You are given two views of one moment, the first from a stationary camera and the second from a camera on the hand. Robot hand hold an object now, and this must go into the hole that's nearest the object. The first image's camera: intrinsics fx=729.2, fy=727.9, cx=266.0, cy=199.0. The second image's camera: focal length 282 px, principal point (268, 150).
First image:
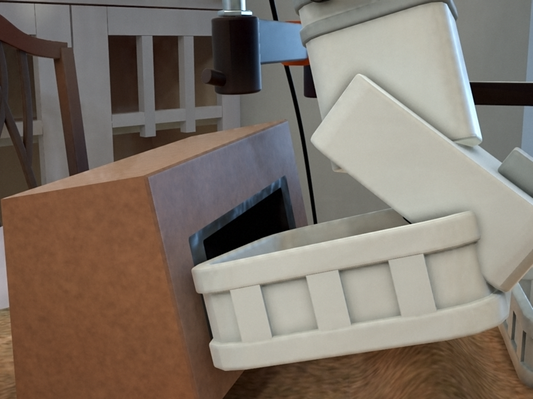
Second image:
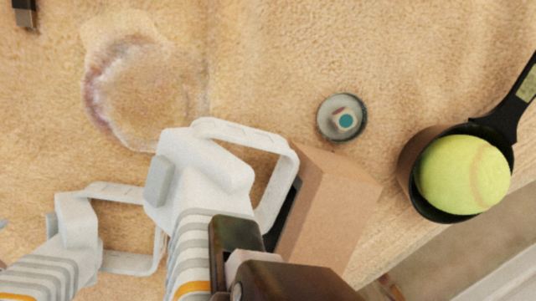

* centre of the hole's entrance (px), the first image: (256, 251)
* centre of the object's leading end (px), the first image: (241, 293)
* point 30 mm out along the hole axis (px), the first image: (341, 241)
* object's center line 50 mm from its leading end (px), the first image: (404, 263)
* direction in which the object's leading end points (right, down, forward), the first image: [-0.91, 0.21, 0.35]
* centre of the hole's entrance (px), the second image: (273, 227)
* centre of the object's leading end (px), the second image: (279, 189)
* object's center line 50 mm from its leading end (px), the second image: (216, 177)
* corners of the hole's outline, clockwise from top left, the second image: (285, 174), (297, 191), (261, 282), (254, 256)
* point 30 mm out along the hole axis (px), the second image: (236, 220)
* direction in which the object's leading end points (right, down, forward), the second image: [0.90, 0.22, 0.38]
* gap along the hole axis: 0.0042 m
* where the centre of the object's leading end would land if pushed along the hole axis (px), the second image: (284, 190)
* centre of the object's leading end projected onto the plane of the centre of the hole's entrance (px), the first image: (228, 294)

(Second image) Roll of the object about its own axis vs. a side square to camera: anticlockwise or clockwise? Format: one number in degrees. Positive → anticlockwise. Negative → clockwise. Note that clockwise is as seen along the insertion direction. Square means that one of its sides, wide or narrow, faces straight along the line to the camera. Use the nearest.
-30

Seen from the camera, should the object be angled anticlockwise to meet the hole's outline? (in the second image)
Yes

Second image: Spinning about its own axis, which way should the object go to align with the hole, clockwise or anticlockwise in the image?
It should go anticlockwise.

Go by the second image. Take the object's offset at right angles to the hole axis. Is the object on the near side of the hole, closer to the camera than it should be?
Yes

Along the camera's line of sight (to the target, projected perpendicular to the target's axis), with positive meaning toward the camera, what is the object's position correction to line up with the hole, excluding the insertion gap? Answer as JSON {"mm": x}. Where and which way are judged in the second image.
{"mm": -8.4}

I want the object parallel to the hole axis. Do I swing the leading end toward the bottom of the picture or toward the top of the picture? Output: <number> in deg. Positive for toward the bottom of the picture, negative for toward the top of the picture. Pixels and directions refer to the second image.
2

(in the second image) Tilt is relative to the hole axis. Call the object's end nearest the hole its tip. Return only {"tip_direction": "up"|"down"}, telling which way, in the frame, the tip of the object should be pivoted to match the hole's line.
{"tip_direction": "down"}

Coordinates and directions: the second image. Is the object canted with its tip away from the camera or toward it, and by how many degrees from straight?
Tip away from the camera, 4°

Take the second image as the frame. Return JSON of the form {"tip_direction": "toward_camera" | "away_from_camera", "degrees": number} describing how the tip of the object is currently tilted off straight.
{"tip_direction": "away_from_camera", "degrees": 4}

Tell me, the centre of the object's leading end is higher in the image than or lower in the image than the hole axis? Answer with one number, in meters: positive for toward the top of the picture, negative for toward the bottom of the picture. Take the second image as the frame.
0.0290

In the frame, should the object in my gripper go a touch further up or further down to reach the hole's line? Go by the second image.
down
